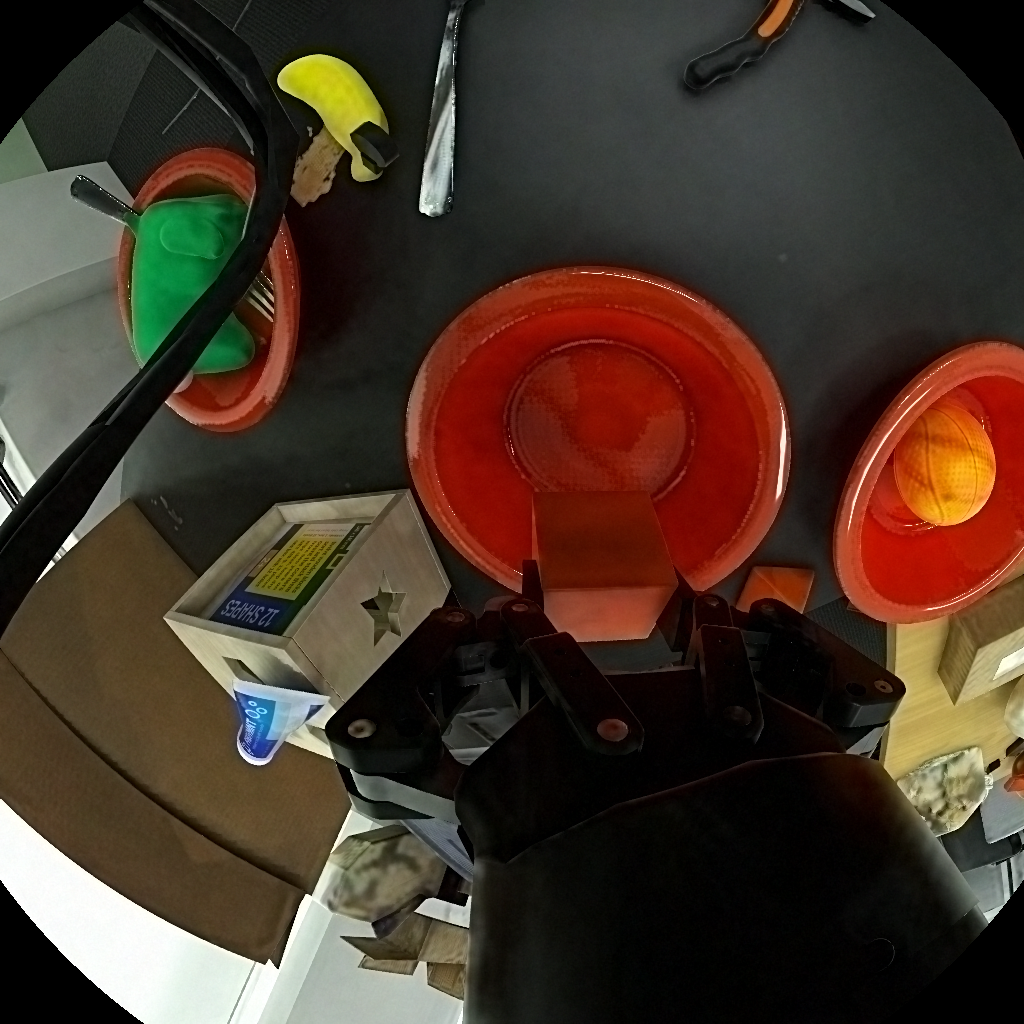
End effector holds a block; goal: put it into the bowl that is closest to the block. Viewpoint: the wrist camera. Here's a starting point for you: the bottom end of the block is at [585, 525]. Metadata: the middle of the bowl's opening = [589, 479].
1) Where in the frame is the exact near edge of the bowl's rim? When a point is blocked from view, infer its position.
[616, 305]
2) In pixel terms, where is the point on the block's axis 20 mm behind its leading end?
[590, 565]
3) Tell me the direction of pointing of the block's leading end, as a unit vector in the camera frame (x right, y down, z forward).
[0.01, -0.78, 0.63]
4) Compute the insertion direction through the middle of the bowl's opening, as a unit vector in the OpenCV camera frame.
[0.25, -0.57, 0.78]
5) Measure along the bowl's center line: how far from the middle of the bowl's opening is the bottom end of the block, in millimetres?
13 mm
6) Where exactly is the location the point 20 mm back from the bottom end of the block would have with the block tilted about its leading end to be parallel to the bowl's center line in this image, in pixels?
[579, 555]
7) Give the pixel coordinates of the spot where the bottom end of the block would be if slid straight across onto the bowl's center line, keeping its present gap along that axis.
[585, 495]
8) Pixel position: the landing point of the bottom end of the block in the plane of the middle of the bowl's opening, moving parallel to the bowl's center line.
[588, 508]
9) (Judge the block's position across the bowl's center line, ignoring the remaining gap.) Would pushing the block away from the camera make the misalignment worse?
Yes
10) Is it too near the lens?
No
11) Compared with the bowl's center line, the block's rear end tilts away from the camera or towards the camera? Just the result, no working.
Away
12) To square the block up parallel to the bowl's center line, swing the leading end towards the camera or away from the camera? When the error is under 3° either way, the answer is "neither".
Away
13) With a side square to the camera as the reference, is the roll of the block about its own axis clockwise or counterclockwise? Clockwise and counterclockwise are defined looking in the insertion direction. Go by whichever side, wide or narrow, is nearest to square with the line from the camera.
Clockwise
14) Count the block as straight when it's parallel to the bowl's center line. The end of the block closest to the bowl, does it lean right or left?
It leans left.
